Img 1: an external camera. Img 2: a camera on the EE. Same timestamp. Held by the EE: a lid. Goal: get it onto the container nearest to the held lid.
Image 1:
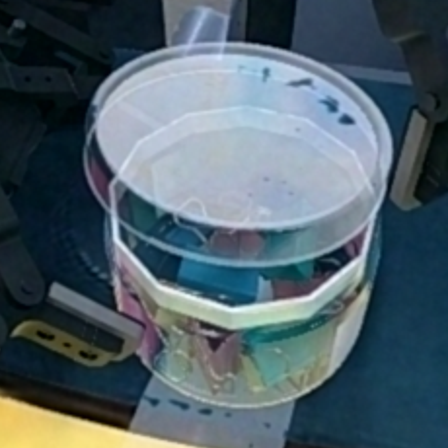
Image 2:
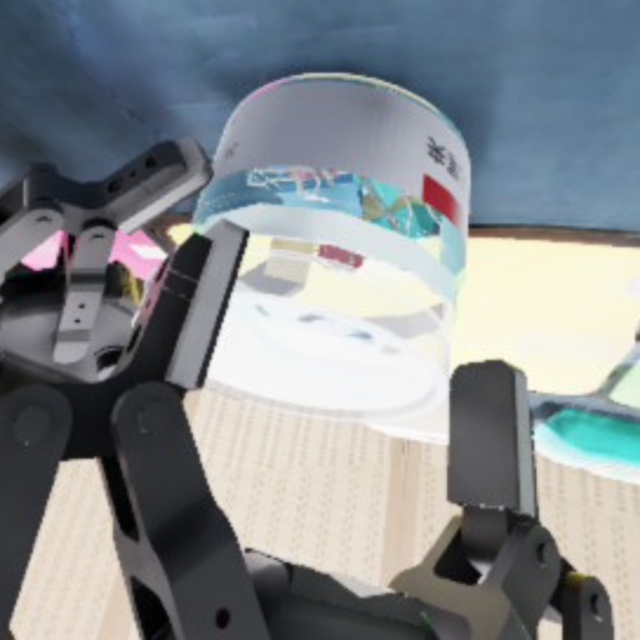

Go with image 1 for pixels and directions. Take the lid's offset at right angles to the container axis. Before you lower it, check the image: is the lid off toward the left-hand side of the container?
Yes
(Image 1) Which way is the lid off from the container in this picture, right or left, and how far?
Left, 3.0 mm
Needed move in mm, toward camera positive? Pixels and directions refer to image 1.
6.7 mm
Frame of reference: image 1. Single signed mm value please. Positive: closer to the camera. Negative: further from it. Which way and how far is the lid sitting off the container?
-6.7
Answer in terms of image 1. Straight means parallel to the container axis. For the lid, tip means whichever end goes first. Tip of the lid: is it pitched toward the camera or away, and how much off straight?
Toward, 6°
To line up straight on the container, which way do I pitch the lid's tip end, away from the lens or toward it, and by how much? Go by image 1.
Away from the lens, 6°
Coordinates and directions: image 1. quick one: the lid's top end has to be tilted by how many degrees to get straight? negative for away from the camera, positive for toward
+6°
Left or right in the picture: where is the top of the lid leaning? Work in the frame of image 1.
Right
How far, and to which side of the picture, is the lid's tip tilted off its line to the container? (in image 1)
5° to the left
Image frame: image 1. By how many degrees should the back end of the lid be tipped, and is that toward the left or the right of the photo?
5°, toward the left.
